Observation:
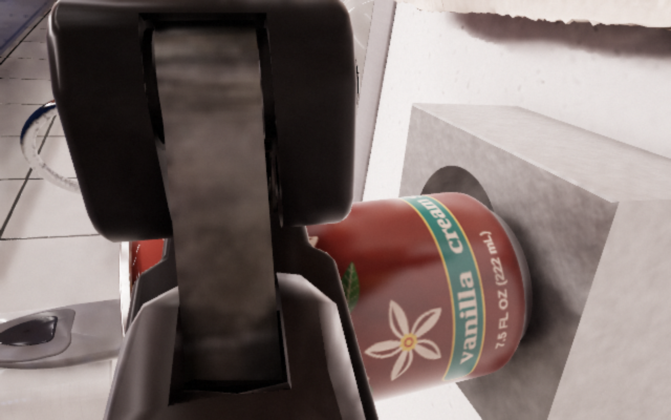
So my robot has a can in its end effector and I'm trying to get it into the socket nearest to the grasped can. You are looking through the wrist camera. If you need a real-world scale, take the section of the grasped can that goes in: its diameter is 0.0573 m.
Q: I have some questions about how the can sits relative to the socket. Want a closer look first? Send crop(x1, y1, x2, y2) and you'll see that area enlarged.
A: crop(271, 20, 671, 420)
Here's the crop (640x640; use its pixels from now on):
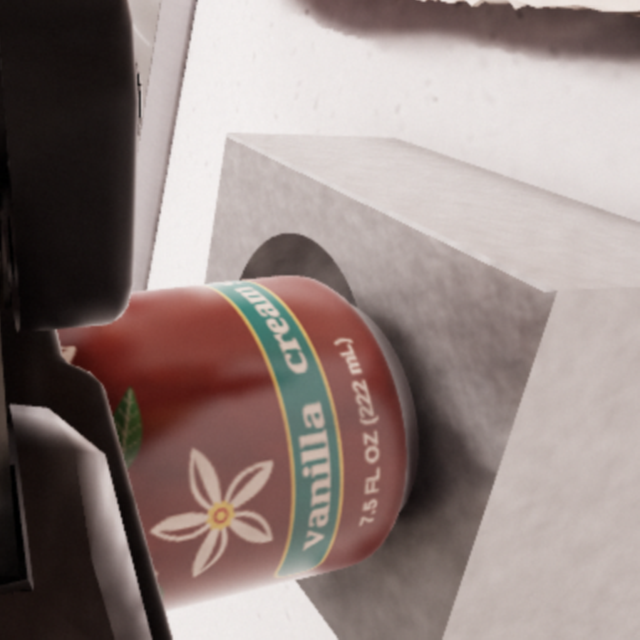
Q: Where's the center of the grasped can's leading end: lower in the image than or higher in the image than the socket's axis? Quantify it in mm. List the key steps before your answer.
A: Leading end at (341, 412), socket at (288, 362)
Gap along the axis ≈ 1.7 mm
Pushed straight in, it lands at (348, 411)
Its miss has a component of 53.8 px toward the bottom of the picture
Scale that way ≈ 4.67 px/mm
Offset = 53.8 / 4.67 = 11.5 mm
Answer: Lower, 11.5 mm
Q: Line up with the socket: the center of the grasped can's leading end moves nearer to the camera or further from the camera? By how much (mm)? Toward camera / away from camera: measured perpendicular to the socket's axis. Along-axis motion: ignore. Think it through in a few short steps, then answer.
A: Leading end at (341, 412), socket at (288, 362)
Gap along the axis ≈ 1.7 mm
Pushed straight in, it lands at (348, 411)
Its miss has a component of 54.1 px nearer to the camera
Scale that way ≈ 2.57 px/mm
Offset = 54.1 / 2.57 = 21.1 mm
Answer: Further, 21.1 mm
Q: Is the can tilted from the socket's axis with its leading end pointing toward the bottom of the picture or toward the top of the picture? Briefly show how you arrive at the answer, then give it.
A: Leading end at (341, 412)
30 mm back along its center line: (207, 435)
If it were straight, that would be at (206, 425)
The difference has a component of 10.2 px toward the bottom of the picture
At about 5.33 px/mm, that's 10.2 / 5.33 = 1.9 mm
Its rear end leans asin(1.9 / 30) = 4° that way, so its leading end points toward the top of the picture
Answer: Up
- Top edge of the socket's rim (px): (274, 236)
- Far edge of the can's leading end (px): (281, 413)
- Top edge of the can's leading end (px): (321, 297)
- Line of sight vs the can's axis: 56°
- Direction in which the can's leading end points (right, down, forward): [0.94, -0.10, 0.31]
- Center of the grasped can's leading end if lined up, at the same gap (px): (281, 362)
